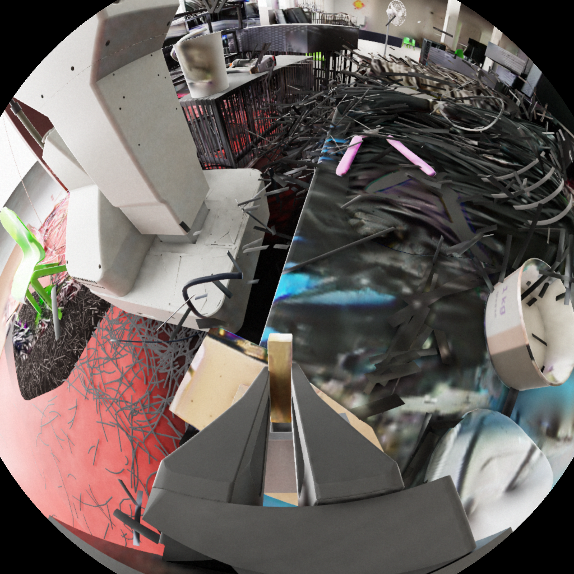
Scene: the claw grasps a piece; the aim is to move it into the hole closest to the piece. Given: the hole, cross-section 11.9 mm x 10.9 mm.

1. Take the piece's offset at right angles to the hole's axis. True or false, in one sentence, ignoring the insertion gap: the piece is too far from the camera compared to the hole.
False, it is not too far from the camera.
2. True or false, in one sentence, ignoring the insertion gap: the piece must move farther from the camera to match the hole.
True, it must move farther from the camera.
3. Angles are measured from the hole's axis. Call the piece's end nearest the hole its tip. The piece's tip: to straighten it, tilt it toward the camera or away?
Toward, by 6°.
